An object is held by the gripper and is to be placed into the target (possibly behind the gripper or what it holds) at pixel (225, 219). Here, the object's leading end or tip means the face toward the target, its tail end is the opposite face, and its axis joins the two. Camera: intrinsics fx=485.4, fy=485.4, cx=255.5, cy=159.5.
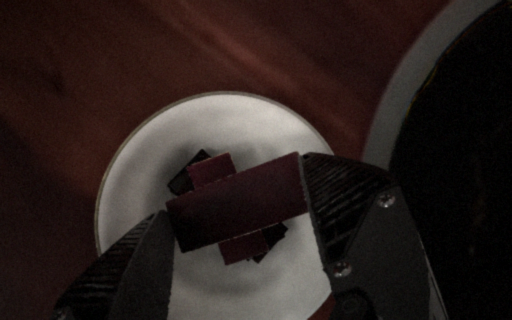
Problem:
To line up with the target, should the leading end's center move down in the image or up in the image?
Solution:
down

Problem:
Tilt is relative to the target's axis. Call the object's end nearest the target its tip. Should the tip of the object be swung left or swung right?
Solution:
It should be swung left.

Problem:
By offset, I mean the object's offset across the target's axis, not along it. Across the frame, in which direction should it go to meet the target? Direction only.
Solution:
left

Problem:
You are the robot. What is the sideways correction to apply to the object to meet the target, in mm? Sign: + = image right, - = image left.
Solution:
-6 mm

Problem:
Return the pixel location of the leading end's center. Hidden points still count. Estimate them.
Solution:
[239, 204]

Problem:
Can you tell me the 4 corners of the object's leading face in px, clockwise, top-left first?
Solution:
[164, 200], [298, 150], [319, 208], [184, 254]

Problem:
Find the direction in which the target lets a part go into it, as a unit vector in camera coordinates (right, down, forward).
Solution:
[-0.06, 0.02, 1.00]

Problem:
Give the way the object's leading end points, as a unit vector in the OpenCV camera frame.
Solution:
[0.19, -0.06, 0.98]

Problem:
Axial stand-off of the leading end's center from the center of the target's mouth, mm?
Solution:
Unclear from nearly end-on: roughly 8 to 30 mm. A side view would settle it.

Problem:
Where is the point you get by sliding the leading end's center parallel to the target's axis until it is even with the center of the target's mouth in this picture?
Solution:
[238, 201]

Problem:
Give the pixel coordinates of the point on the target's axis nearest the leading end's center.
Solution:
[225, 223]
